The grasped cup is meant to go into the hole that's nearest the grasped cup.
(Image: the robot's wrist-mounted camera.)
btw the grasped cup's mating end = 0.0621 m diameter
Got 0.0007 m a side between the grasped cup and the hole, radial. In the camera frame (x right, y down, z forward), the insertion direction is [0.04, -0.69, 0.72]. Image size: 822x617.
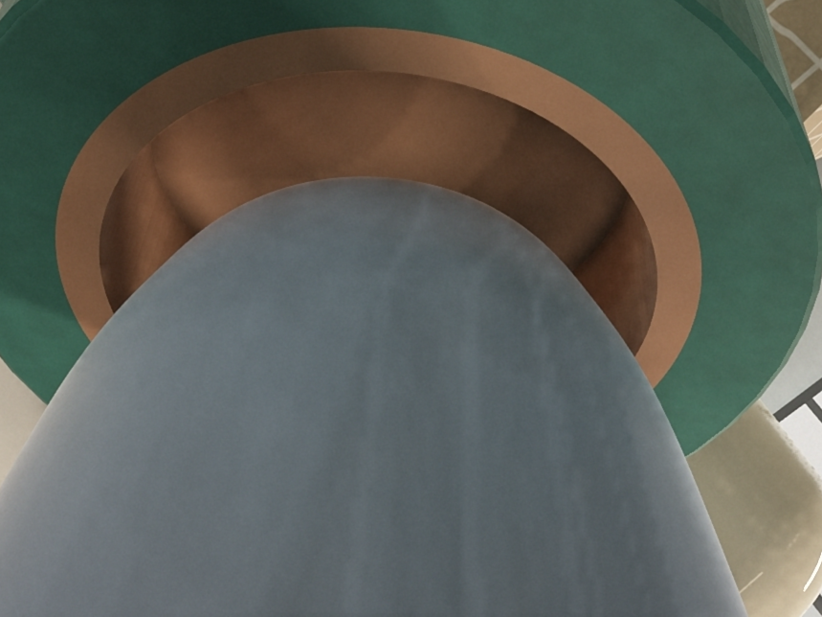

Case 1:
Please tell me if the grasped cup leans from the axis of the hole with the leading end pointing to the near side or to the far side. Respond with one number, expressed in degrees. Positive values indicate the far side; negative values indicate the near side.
4
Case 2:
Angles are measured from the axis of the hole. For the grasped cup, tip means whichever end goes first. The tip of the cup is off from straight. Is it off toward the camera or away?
away
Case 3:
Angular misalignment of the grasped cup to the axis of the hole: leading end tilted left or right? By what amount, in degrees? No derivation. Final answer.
2° left
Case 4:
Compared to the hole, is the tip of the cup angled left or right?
Left.
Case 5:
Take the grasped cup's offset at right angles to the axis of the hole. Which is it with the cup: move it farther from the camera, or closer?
Move it closer to the camera, 1.0 mm.
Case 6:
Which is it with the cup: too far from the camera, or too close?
Too far from the camera, 1.0 mm.
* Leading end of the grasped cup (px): (373, 340)
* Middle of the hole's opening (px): (377, 299)
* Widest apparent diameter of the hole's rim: 560 px
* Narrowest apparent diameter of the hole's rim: 387 px
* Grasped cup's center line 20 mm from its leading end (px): (363, 485)
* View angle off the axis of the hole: 47°
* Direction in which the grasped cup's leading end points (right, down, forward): [0.01, -0.65, 0.76]
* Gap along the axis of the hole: 5.4 mm
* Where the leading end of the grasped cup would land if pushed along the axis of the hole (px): (376, 305)
